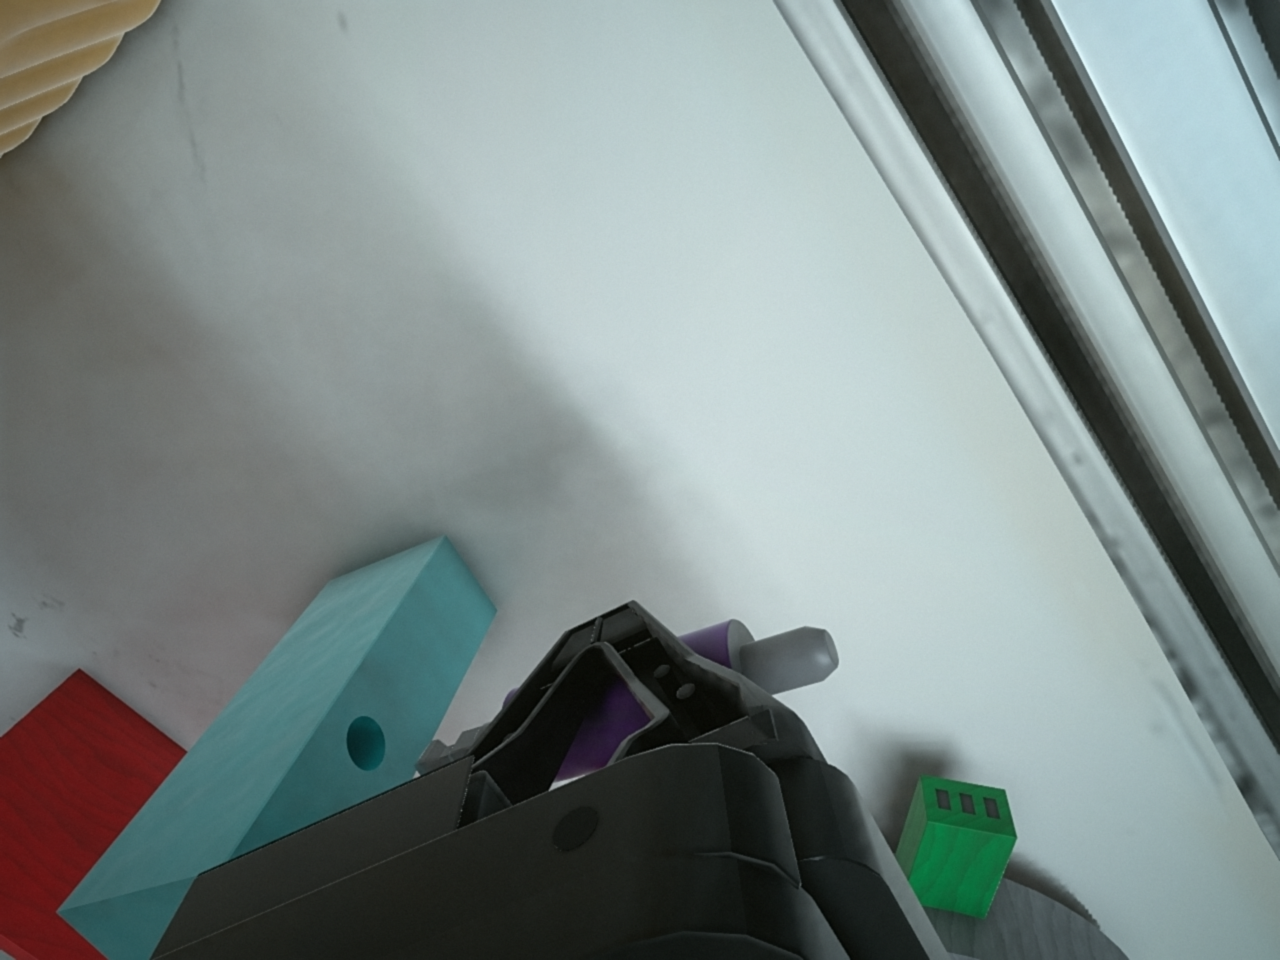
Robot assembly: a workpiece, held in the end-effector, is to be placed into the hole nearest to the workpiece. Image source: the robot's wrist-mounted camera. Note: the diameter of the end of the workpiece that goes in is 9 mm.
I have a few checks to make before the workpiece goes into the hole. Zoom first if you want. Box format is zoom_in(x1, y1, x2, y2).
zoom_in(300, 700, 490, 890)
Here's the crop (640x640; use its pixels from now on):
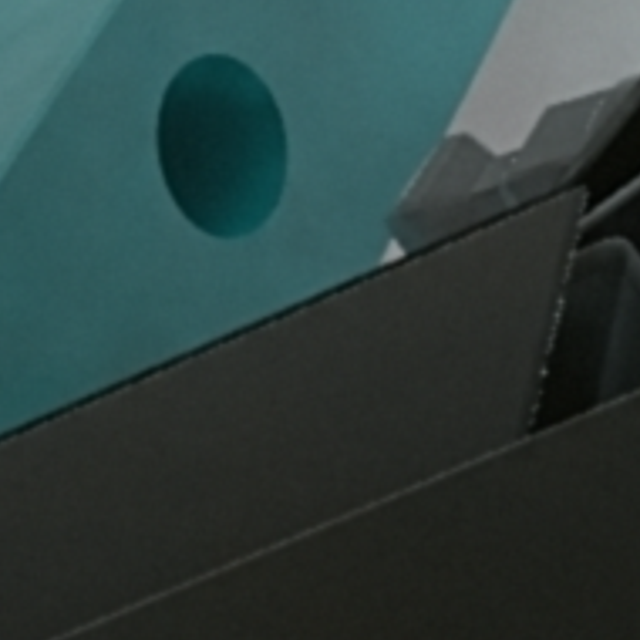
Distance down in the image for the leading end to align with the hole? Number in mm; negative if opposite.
-7.3
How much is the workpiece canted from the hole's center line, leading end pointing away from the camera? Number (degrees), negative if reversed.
0
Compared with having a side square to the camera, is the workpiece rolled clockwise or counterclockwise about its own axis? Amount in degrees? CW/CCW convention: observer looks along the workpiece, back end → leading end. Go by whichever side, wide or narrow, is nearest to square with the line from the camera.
counterclockwise, 31 deg
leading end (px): (407, 226)
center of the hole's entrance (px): (223, 145)
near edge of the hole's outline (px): (158, 162)
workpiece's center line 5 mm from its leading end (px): (477, 206)
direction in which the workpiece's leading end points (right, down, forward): [-0.87, 0.34, 0.35]
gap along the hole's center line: 11.1 mm
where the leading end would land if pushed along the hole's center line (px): (258, 269)
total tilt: 0 deg
